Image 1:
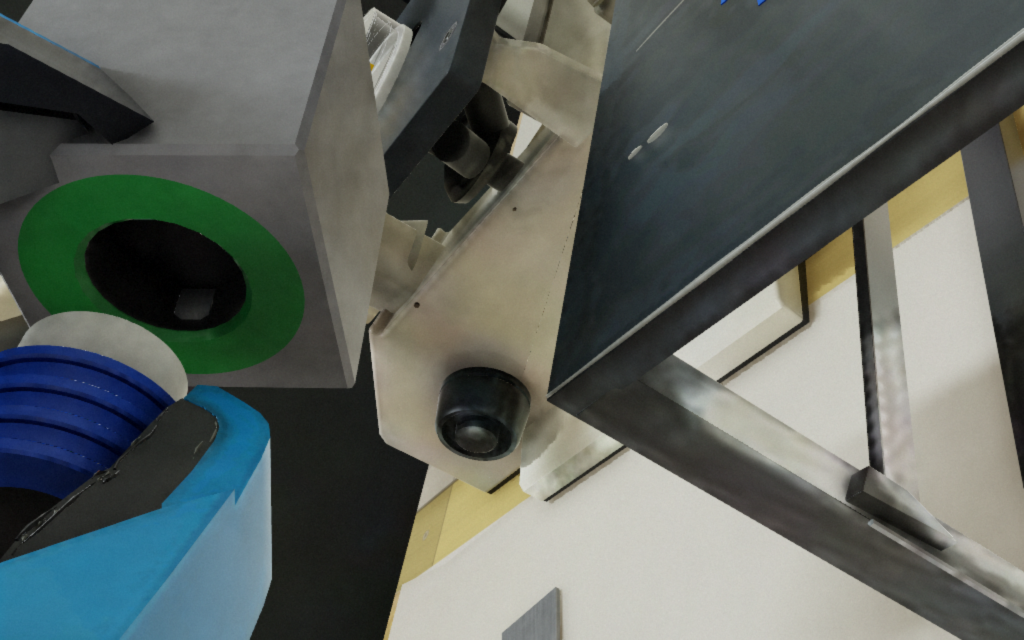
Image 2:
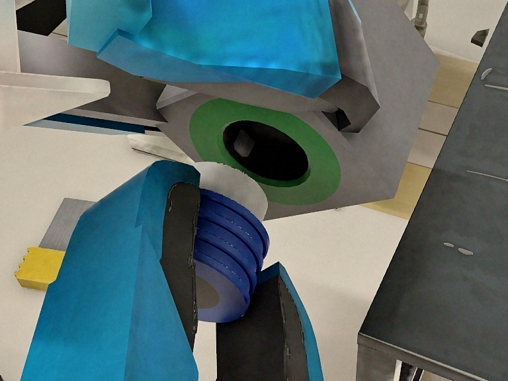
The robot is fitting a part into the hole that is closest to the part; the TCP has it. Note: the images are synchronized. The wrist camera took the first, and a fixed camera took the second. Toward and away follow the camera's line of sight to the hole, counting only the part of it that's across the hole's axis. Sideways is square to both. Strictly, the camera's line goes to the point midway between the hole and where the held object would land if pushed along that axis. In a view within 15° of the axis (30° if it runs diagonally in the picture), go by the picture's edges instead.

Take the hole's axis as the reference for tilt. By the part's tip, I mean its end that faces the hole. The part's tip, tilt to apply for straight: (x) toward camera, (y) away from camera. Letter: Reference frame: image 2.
x
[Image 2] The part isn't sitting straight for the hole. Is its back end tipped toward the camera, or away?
Toward
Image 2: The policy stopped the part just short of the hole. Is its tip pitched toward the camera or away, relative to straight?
Its tip is pitched away from the camera.
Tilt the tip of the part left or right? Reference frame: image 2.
Right
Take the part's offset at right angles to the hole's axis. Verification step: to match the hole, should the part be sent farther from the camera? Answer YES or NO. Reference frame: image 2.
YES
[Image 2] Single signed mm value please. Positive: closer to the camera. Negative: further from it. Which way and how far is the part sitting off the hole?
1.4
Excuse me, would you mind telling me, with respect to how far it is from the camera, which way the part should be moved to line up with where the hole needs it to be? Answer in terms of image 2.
Farther from the camera
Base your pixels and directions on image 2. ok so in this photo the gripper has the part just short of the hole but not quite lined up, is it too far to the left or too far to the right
too far to the left
